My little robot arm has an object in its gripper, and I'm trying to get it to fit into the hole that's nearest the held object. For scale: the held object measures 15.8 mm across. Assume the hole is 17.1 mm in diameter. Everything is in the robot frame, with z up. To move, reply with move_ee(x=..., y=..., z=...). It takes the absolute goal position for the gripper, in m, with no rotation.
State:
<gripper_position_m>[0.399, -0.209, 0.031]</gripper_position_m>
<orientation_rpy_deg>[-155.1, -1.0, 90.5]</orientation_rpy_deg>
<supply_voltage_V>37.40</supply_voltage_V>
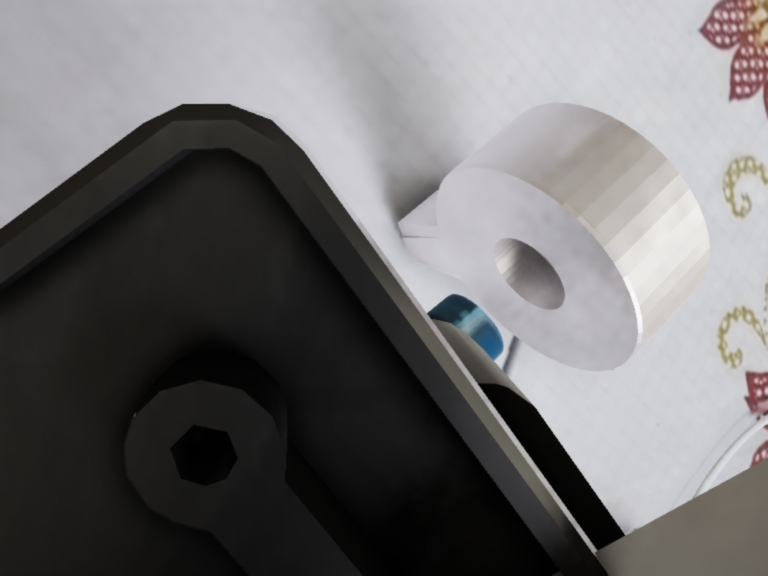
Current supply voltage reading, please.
37.40 V
